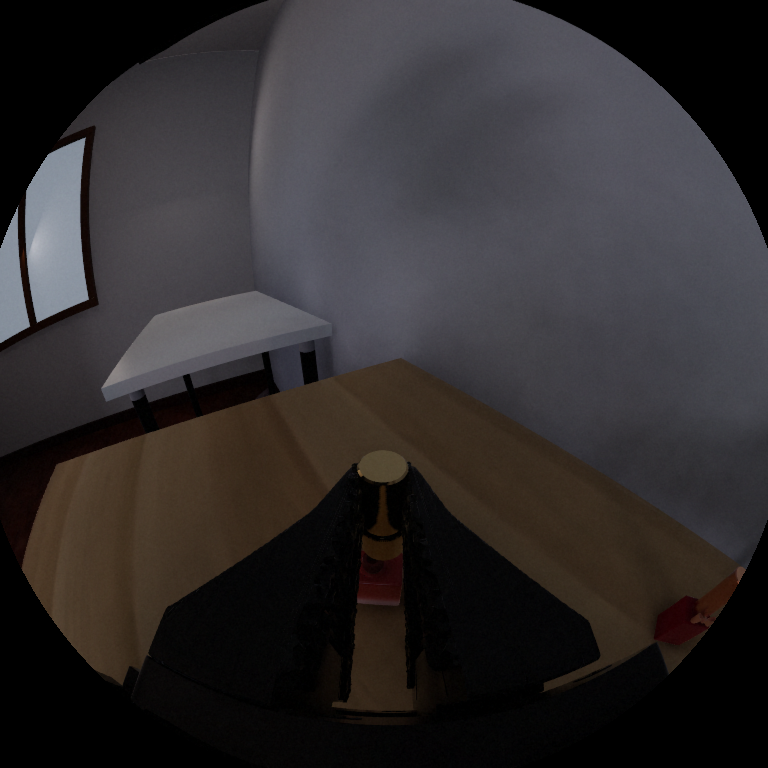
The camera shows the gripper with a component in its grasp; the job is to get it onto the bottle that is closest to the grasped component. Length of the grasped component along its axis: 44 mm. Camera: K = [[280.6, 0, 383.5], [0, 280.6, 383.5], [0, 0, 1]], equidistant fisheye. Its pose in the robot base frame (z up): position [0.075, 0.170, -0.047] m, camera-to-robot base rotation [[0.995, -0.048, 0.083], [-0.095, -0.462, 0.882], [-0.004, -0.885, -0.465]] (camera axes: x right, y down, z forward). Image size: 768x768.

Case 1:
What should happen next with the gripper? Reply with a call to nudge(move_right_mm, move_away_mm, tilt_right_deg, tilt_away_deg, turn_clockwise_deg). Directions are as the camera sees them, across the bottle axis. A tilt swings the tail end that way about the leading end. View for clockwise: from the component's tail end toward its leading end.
nudge(-5.2, 9.2, 0, -1, 0)
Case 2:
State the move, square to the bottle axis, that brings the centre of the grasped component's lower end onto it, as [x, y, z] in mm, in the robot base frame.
[-4.8, 9.4, 0.0]
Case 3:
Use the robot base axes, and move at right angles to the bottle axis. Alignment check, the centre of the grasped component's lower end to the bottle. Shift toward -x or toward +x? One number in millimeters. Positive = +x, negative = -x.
-5
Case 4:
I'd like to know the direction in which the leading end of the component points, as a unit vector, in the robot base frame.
[0.00, -0.02, -1.00]
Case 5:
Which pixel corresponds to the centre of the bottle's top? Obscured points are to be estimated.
[372, 558]
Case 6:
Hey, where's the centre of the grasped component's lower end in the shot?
[383, 542]
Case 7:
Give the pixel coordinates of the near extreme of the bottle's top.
[372, 566]
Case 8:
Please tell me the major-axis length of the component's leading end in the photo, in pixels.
43
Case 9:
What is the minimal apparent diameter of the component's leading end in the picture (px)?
35
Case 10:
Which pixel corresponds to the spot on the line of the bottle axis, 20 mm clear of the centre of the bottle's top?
[370, 539]
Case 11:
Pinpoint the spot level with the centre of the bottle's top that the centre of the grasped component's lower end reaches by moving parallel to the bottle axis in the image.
[383, 573]
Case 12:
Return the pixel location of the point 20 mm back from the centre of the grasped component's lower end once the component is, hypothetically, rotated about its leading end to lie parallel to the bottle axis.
[382, 514]
